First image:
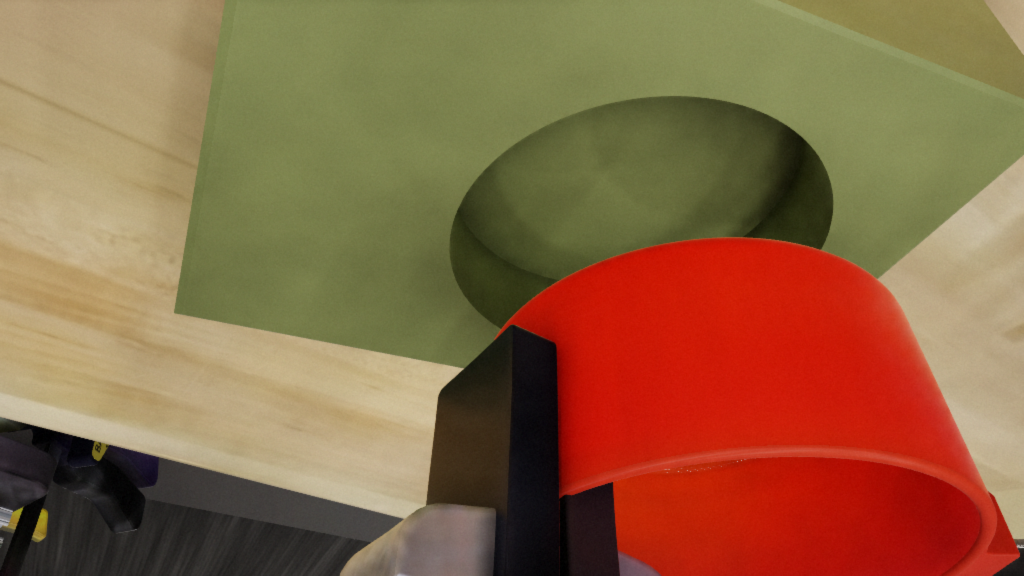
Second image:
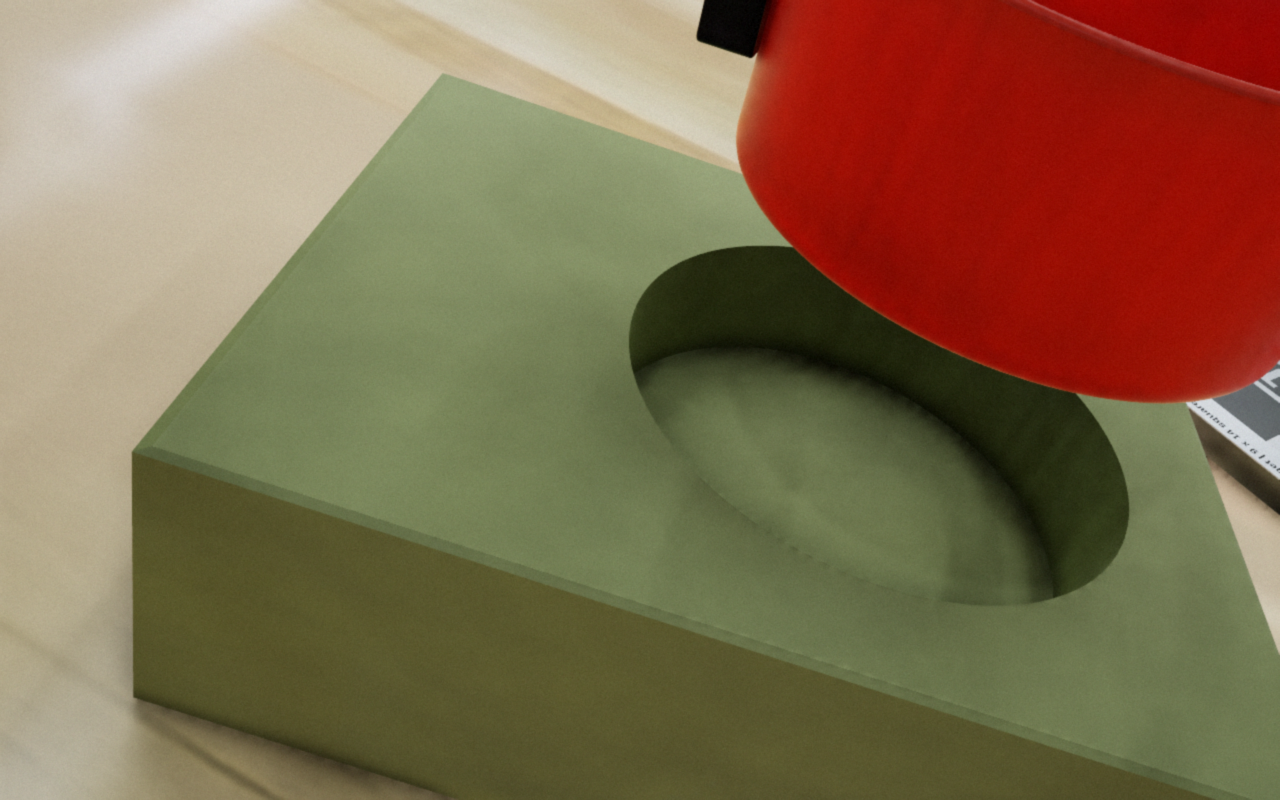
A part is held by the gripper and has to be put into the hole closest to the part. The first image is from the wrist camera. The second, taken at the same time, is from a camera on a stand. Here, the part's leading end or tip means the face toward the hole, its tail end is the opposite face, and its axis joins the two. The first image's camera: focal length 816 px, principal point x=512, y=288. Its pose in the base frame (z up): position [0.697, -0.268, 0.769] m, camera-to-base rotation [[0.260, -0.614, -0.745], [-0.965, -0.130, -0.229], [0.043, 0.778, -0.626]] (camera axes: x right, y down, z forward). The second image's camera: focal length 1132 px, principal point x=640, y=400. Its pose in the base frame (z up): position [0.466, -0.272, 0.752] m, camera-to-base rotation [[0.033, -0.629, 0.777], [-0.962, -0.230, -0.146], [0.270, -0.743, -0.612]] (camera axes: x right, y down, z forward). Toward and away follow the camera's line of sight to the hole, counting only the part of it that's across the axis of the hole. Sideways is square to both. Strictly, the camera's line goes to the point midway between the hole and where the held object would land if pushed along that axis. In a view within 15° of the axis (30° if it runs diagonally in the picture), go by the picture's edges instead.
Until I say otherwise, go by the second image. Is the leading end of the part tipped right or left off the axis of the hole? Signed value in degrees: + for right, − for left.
1

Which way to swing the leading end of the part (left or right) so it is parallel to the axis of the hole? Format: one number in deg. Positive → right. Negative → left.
-1

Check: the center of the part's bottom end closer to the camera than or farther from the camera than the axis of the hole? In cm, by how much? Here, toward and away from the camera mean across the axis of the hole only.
farther, 0.31 cm

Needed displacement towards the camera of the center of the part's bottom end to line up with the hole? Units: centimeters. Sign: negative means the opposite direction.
0.31

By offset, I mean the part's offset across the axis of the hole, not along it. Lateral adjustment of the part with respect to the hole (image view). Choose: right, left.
Left

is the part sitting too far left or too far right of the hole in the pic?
too far right
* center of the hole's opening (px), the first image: x=638, y=248
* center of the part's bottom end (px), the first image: x=685, y=368
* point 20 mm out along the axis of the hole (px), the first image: x=654, y=332
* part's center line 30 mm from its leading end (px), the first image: x=716, y=537
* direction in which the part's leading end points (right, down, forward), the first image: [-0.02, -0.77, 0.63]
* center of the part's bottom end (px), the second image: x=996, y=228
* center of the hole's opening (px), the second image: x=881, y=397
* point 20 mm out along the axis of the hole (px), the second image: x=943, y=281
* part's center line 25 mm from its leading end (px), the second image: x=1094, y=41
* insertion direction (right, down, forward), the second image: [-0.27, 0.74, 0.61]
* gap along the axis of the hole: 2.83 cm
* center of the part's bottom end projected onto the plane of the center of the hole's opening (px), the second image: x=904, y=395
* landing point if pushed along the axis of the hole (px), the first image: x=659, y=246

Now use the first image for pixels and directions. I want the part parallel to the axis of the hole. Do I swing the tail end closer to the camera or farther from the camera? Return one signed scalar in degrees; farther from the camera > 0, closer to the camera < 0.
1
